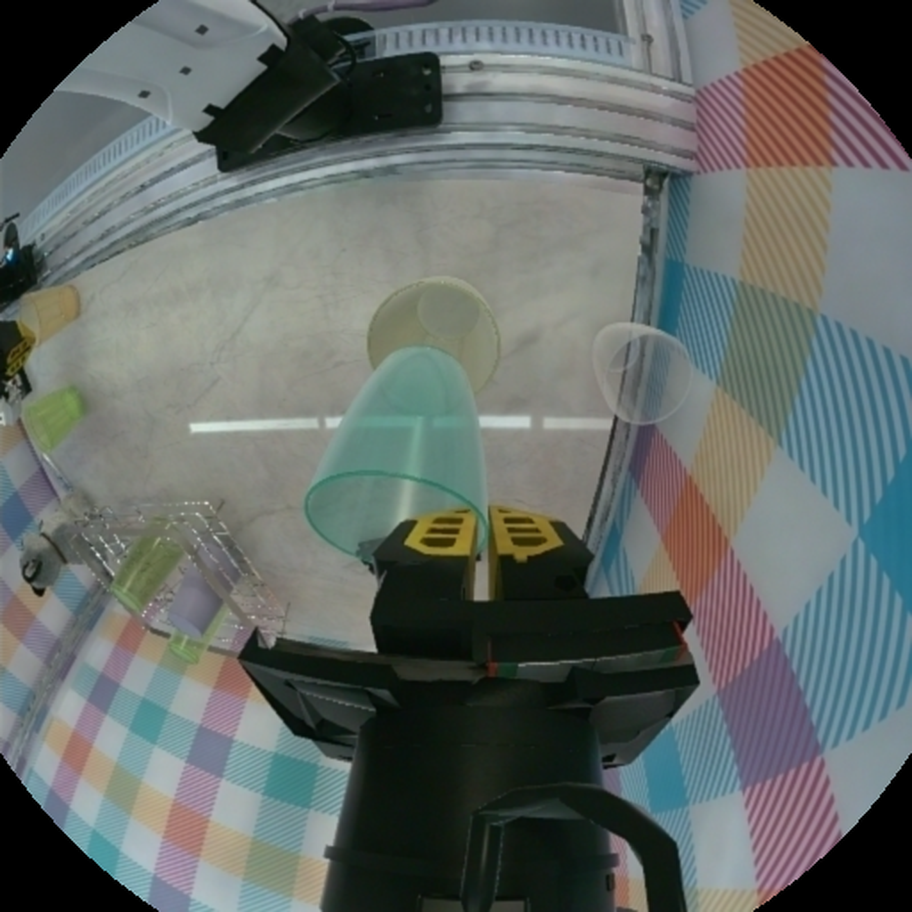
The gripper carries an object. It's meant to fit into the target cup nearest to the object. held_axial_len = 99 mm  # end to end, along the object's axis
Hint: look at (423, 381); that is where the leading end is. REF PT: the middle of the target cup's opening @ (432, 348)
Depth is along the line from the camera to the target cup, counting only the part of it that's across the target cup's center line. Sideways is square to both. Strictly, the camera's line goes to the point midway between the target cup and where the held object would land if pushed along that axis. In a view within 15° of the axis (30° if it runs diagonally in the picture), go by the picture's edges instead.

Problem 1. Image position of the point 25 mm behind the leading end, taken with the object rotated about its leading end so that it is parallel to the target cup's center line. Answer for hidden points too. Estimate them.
(416, 399)

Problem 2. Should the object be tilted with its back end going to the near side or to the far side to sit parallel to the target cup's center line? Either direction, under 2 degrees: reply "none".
Near side

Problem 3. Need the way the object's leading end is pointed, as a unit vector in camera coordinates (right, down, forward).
[0.06, -0.76, 0.65]

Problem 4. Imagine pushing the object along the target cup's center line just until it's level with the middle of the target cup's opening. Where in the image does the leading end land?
(425, 375)

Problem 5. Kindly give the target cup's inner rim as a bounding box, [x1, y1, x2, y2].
[369, 284, 497, 406]

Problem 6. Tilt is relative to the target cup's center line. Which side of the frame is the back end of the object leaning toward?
Right

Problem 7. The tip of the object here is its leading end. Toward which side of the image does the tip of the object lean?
Left

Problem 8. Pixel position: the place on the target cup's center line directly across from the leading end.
(430, 352)

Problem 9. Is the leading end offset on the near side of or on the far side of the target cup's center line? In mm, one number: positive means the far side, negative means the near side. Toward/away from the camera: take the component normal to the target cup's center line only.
17.9

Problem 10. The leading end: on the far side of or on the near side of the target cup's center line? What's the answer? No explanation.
Far side

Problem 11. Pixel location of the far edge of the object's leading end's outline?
(410, 411)
